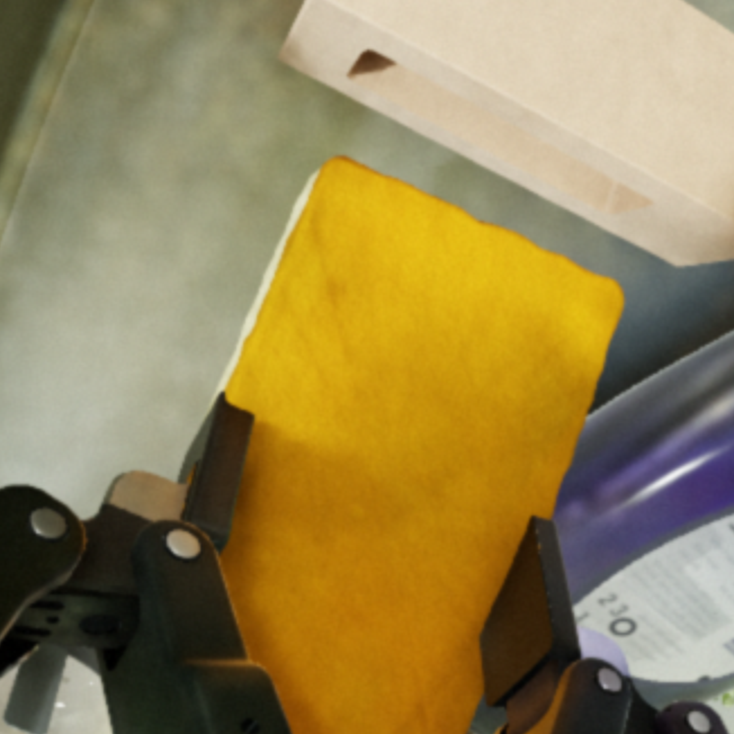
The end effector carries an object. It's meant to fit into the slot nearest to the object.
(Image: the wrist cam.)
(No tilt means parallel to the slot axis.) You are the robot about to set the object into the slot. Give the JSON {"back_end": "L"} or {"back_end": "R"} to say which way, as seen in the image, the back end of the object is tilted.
{"back_end": "R"}
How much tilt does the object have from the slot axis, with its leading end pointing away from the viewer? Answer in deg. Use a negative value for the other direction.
0.8
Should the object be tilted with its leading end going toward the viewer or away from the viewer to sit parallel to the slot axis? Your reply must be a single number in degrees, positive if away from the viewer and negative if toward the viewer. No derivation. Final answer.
-0.8
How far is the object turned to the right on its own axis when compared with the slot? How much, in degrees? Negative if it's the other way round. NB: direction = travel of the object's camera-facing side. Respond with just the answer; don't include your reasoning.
1.8
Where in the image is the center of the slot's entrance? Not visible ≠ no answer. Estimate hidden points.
[500, 139]
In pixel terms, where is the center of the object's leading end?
[475, 224]
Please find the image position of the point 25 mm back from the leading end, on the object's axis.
[432, 337]
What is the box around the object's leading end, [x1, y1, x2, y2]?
[327, 151, 618, 286]
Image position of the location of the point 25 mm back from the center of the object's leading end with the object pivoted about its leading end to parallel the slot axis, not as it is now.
[429, 336]
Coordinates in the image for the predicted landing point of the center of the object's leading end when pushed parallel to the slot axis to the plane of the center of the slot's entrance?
[510, 138]
